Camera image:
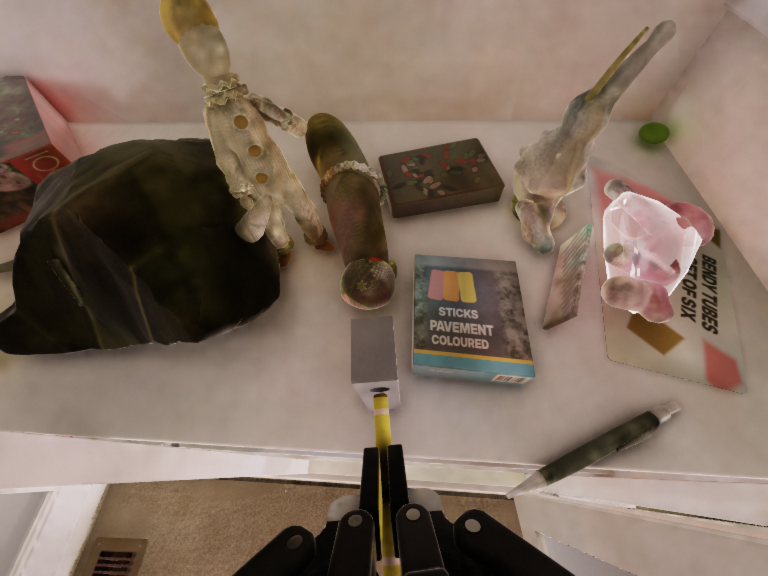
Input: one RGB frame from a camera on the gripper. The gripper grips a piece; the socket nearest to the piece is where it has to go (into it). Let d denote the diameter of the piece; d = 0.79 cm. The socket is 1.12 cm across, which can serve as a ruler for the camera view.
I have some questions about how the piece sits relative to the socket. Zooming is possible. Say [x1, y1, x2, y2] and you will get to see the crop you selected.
[340, 350, 450, 460]
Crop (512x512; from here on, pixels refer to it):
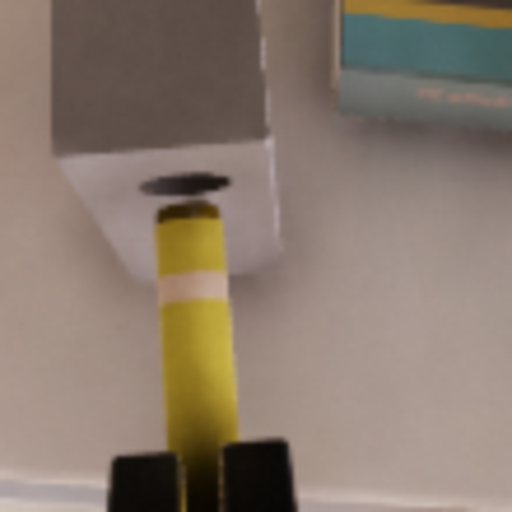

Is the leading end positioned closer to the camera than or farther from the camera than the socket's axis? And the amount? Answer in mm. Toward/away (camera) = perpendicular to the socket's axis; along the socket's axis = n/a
Can't tell exactly from this view: probably between 6.0 mm closer and 4.0 mm farther. I'd look again from closer, or from another side.
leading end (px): (187, 207)
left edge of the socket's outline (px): (137, 188)
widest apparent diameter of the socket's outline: 94 px
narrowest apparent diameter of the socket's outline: 22 px
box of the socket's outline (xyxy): [137, 173, 231, 196]
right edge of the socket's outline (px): (232, 182)
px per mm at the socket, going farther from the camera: 1.9
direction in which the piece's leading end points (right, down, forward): [-0.08, -0.85, 0.52]
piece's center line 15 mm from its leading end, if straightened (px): (195, 348)
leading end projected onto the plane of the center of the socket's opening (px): (186, 181)
